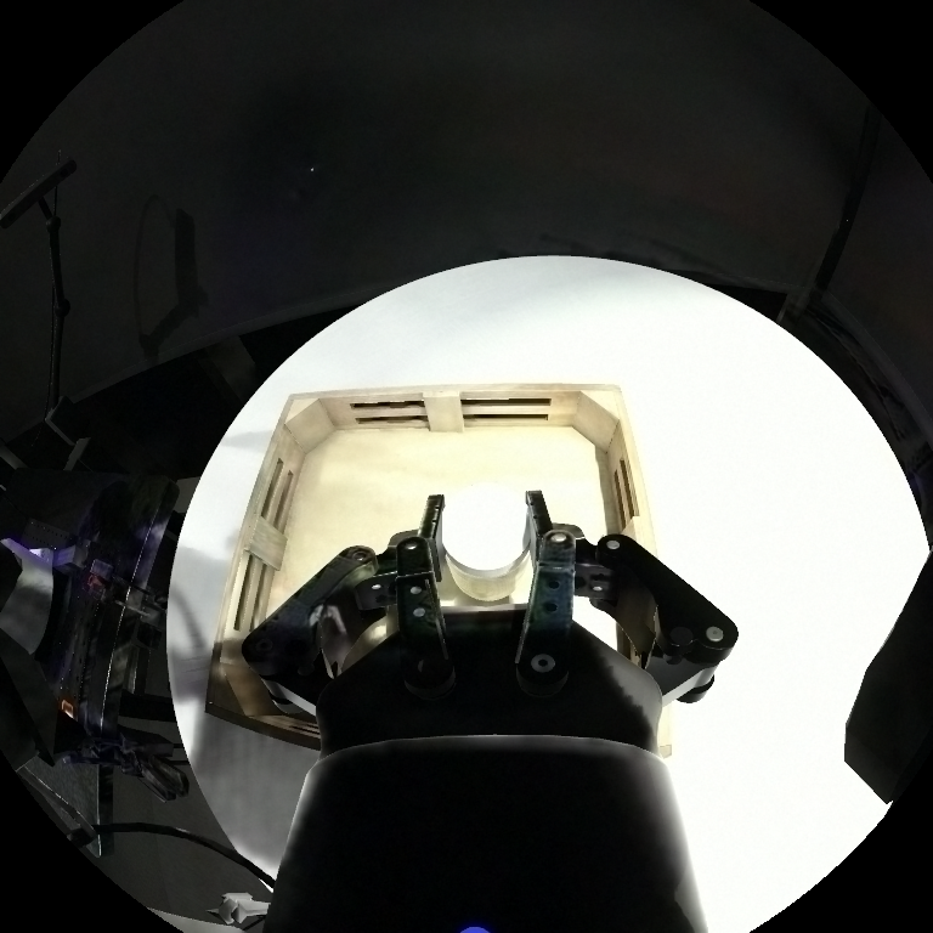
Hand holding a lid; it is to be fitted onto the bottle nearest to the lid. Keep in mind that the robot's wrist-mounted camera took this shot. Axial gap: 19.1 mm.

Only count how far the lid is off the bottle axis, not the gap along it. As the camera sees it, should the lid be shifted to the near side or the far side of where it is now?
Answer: the far side

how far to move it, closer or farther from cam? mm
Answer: farther, 20.8 mm
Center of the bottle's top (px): (485,510)
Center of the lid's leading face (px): (486,534)
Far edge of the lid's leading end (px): (483,494)
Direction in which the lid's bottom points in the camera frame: [0.08, 0.52, 0.85]
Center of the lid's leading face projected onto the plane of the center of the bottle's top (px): (488,548)
